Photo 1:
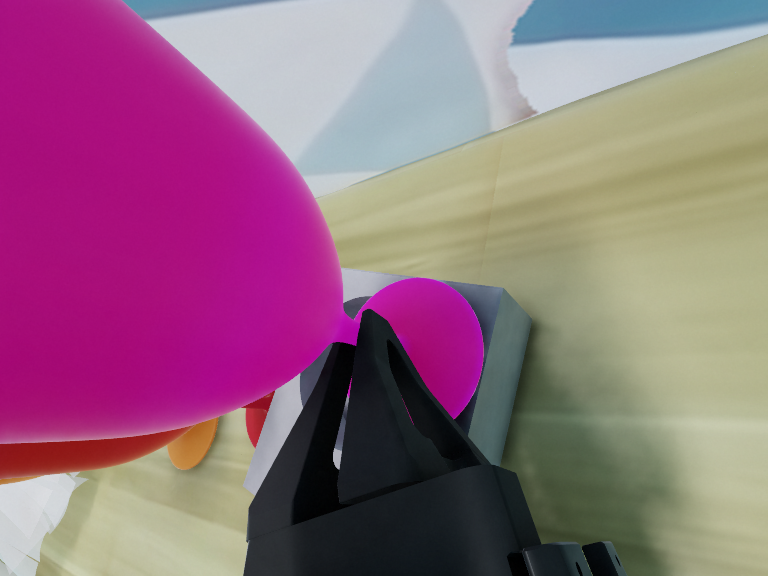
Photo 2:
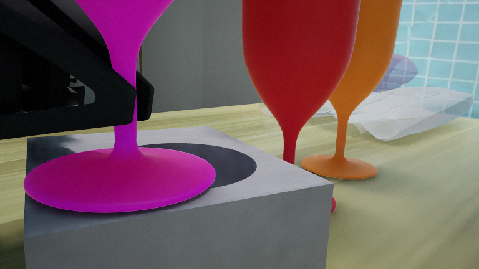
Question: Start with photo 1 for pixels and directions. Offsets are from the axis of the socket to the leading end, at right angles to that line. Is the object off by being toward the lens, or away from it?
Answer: Toward the lens, 28.1 mm.
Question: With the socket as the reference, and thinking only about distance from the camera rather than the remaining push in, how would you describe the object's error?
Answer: Closer to the camera than the target
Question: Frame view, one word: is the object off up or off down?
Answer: up
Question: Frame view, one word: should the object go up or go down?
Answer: down
